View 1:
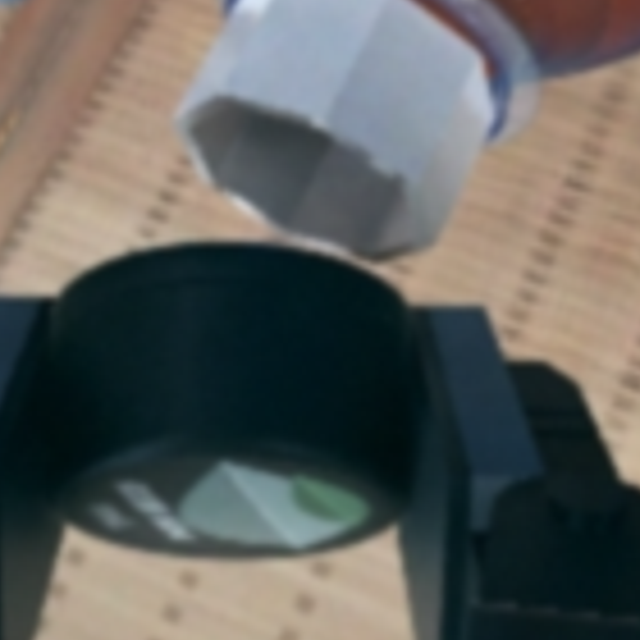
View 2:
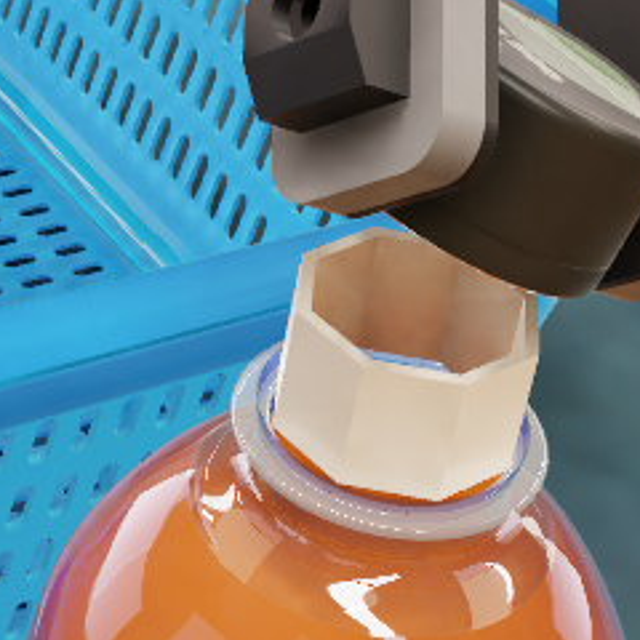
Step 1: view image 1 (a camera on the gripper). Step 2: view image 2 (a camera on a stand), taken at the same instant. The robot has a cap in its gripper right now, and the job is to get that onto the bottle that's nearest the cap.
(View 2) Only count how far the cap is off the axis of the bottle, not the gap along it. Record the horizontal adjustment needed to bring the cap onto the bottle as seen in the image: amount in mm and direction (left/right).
0.7 mm left
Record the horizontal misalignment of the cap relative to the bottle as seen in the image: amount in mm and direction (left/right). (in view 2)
0.7 mm right
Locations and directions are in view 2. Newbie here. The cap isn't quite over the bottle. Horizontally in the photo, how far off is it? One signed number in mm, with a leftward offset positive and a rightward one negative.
-0.7 mm
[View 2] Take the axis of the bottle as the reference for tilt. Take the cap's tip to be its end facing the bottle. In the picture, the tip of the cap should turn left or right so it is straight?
right
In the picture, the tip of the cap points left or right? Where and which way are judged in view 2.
left
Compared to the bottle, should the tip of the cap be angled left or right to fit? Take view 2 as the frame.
Right.
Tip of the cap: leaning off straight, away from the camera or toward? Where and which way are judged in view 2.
Toward
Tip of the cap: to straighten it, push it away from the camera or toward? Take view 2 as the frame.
Away
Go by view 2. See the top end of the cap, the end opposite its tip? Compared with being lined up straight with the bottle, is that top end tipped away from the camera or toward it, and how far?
Away from the camera, 16 degrees.
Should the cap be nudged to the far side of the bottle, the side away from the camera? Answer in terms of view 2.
Yes
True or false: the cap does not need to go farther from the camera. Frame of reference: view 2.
False
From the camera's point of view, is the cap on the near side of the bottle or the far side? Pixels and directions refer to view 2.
The near side.
